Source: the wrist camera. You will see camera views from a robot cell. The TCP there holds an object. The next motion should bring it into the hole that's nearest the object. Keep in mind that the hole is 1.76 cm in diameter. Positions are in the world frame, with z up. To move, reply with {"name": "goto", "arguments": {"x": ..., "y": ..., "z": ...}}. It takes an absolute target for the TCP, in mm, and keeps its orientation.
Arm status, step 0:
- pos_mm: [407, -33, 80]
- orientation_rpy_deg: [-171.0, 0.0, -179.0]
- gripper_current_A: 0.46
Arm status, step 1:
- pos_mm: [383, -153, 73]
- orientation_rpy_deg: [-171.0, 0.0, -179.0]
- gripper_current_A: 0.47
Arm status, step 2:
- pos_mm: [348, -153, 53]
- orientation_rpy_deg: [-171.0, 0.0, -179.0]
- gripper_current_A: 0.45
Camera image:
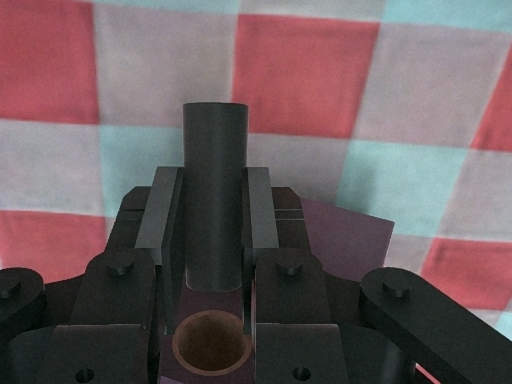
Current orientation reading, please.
[-171.0, 0.0, -179.0]
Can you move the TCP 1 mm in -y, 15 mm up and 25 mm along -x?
{"name": "goto", "arguments": {"x": 323, "y": -154, "z": 68}}
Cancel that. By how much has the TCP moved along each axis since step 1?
[-35, 0, -20]
